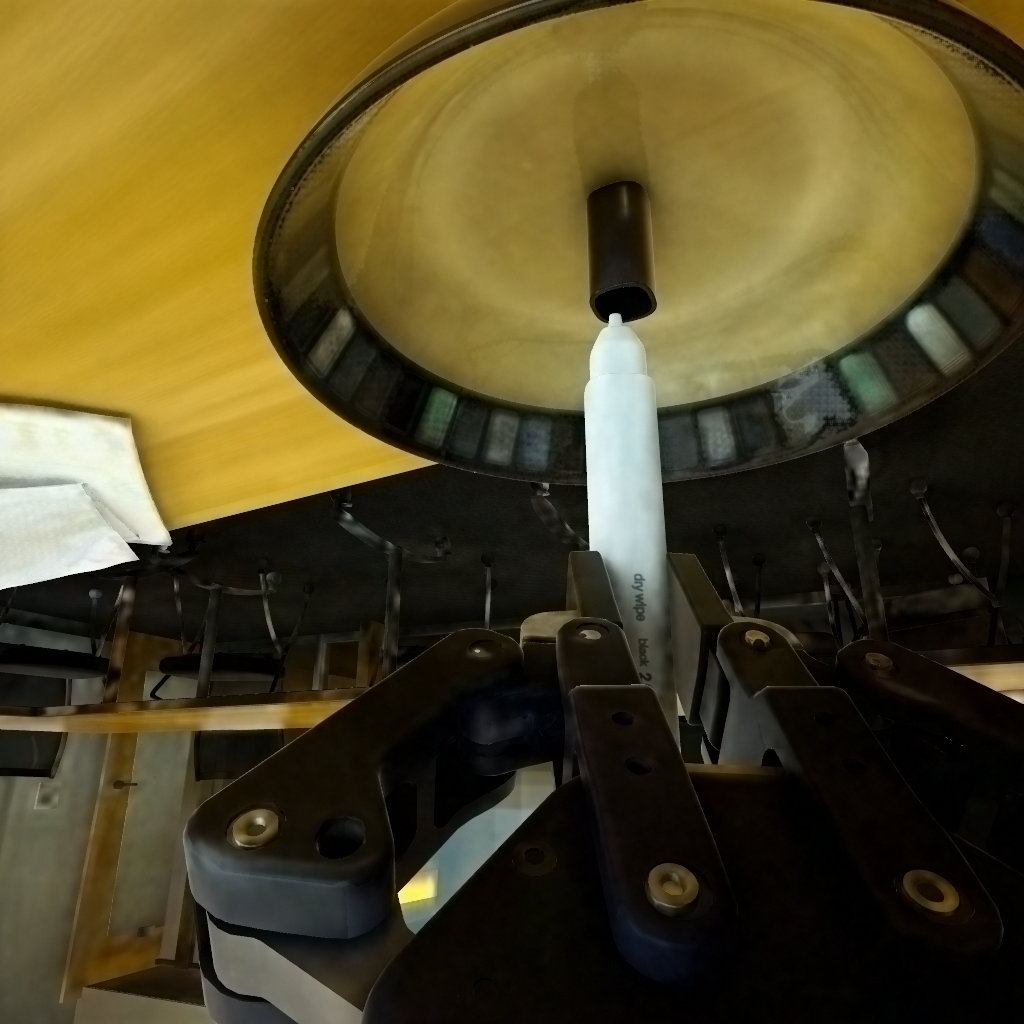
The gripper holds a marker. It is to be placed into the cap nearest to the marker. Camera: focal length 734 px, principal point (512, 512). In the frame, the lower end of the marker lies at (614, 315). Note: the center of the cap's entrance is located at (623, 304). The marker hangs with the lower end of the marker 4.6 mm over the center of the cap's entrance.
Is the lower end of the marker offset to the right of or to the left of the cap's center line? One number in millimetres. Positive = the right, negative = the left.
-2.4

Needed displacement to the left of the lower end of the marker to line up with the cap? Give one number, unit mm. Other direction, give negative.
-2.4

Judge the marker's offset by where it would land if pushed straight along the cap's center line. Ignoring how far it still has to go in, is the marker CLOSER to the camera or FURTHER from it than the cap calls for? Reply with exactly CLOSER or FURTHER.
CLOSER

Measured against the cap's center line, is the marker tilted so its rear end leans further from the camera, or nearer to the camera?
Nearer
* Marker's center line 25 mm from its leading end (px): (619, 392)
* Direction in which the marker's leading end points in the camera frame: [0.01, -0.92, 0.40]
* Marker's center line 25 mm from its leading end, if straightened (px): (619, 396)
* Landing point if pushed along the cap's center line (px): (614, 300)
